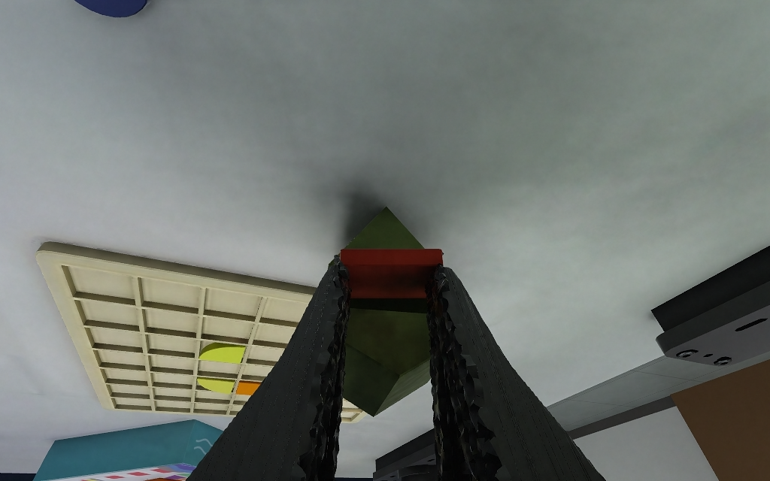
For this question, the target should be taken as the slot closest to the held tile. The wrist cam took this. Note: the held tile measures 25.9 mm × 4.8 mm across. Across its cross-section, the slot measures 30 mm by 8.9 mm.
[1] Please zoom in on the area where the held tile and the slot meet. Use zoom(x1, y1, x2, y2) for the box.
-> zoom(260, 170, 470, 380)
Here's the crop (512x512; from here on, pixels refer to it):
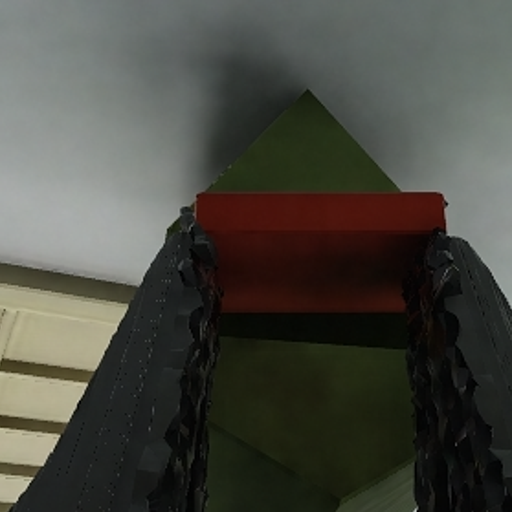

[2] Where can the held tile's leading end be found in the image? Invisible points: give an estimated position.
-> [310, 295]

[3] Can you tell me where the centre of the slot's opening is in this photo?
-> [326, 315]

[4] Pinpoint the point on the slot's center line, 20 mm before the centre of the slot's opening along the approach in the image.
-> [366, 226]

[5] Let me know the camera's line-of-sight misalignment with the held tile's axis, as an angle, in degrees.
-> 19.3 degrees

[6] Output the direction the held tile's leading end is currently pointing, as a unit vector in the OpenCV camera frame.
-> [-0.04, 0.46, 0.89]

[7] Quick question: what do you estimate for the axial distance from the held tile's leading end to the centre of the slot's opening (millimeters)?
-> 6.6 mm

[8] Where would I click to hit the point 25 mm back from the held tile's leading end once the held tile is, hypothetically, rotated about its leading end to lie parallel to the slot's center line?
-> [362, 167]

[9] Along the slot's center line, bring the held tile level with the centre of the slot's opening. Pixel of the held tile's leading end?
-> [299, 322]

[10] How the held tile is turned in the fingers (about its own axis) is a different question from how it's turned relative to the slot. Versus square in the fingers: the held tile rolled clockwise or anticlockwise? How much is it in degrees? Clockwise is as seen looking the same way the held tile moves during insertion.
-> anticlockwise, 1.5 degrees

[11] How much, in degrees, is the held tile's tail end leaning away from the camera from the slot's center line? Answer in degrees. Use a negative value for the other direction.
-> -17.9

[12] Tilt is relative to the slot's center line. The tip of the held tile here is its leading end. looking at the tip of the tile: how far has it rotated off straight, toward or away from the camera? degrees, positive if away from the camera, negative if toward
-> +17.9°

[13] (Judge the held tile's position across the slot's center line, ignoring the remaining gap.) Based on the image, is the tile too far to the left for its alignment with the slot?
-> Yes

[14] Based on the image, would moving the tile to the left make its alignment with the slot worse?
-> Yes

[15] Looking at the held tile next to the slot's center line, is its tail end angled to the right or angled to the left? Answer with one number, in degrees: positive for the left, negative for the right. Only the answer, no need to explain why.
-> 4.5

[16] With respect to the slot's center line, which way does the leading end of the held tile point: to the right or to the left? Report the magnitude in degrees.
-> right, 4.5 degrees

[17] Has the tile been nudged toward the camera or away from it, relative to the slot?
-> Toward it

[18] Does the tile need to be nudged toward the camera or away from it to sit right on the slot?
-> Away from it

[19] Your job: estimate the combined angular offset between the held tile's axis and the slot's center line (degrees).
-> 18.4 degrees
